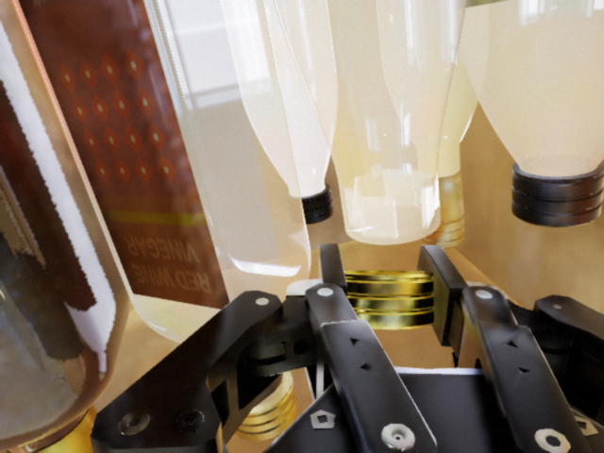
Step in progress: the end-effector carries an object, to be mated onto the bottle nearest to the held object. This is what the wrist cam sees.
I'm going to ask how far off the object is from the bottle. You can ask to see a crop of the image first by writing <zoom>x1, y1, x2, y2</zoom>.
<zoom>270, 140, 480, 350</zoom>
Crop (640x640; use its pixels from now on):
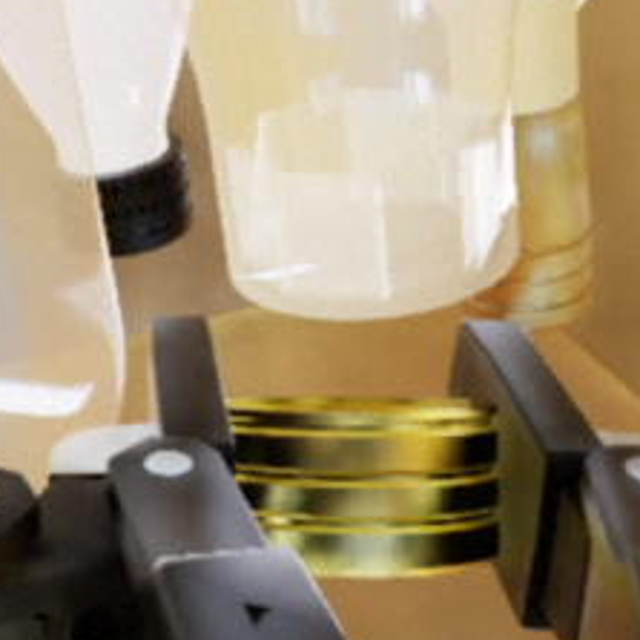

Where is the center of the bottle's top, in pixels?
(370, 253)

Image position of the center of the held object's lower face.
(347, 402)

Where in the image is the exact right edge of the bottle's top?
(519, 238)

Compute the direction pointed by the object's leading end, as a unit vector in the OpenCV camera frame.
[0.00, -1.00, 0.05]

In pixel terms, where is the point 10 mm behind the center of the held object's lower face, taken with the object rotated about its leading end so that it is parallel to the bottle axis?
(355, 472)

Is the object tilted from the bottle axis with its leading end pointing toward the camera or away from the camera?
away

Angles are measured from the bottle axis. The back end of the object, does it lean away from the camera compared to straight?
No

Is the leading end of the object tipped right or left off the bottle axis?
right

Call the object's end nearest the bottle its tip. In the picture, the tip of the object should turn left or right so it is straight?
left
